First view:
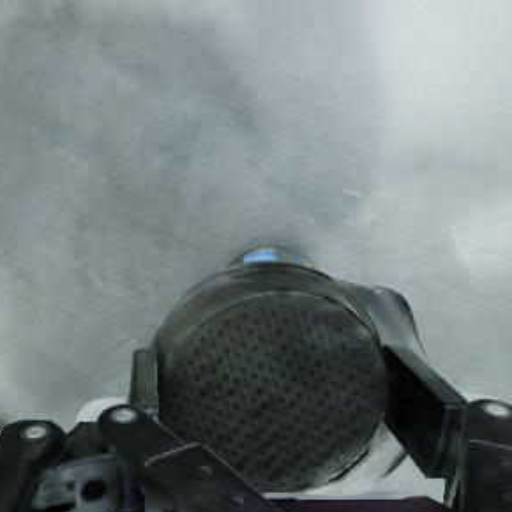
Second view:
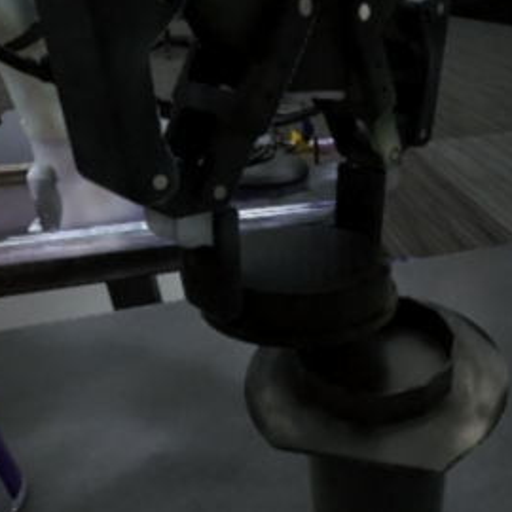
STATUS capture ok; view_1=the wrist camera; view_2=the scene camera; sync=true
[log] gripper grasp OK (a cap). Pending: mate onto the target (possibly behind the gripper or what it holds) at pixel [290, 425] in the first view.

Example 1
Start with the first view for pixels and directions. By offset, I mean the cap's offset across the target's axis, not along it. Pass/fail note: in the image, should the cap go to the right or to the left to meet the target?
To the right
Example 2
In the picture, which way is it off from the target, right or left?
left
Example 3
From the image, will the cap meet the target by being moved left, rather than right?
No
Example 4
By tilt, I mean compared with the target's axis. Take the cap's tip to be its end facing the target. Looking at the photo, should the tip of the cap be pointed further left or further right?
It should be pointed further right.
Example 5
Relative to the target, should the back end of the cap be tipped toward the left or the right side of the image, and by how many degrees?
Toward the left side, 8 degrees
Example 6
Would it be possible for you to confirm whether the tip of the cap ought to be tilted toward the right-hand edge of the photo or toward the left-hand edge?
It ought to be tilted toward the right-hand edge.
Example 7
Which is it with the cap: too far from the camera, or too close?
Too close to the camera, 29.4 mm.
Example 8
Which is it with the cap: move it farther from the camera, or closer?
Move it farther from the camera, 29.4 mm.
